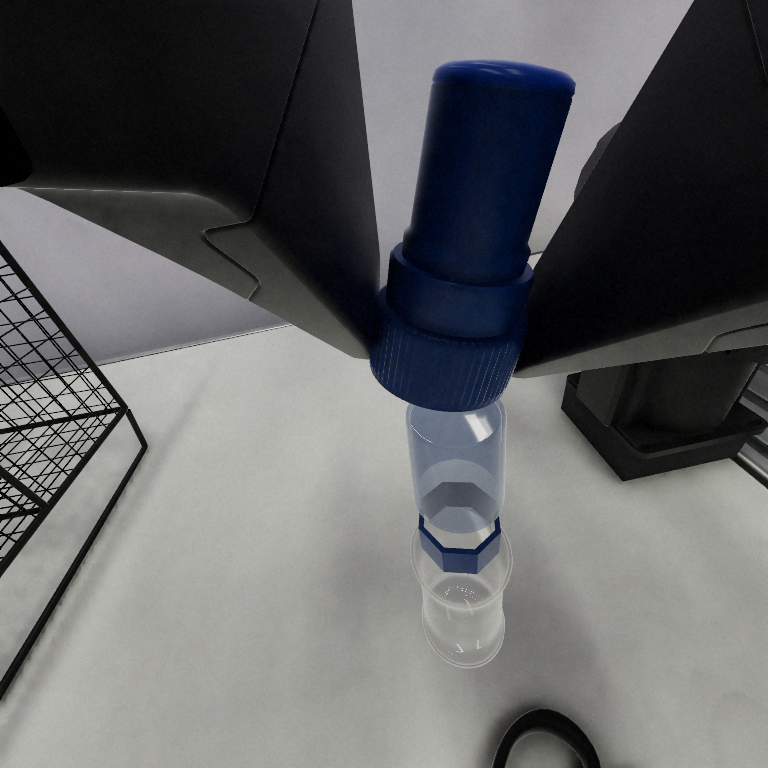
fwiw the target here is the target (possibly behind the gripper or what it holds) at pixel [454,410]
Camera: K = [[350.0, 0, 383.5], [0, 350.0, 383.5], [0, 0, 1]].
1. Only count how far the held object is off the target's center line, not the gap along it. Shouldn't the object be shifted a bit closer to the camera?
Yes

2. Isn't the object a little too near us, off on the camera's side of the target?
No

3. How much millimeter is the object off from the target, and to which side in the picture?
2.9 mm to the left

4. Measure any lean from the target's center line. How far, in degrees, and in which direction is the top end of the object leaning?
14° to the right

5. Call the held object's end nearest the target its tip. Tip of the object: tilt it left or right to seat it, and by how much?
Right by 14°

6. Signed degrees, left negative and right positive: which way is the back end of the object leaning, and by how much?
+14°
